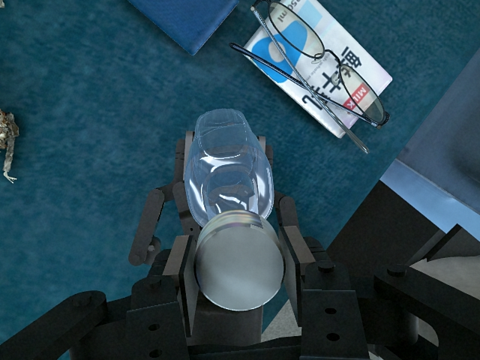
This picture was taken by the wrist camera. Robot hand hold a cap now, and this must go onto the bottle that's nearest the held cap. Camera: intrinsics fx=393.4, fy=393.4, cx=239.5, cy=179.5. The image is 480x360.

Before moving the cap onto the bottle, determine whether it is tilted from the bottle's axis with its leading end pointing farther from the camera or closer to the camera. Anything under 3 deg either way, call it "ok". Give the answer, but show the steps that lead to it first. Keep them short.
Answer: If it were straight, the cap would be seen about 29° from end-on
It's seen about 23° from end-on
Its rear end leans 29 - 23 = 6° closer to the camera, so its leading end points farther from the camera
Final answer: Farther
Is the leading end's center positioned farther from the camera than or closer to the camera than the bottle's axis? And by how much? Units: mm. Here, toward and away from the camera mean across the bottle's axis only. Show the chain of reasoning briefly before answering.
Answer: Leading end at [238, 249], bottle at [232, 209]
Gap along the axis ≈ 36.5 mm
Pushed straight on, it lands at [233, 213]
Its miss has a component of 3.2 px farther from the camera
Scale that way ≈ 1.86 px/mm
Offset = 3.2 / 1.86 = 1.7 mm
Final answer: 1.7 mm farther
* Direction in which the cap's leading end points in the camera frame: [-0.04, -0.22, 0.97]
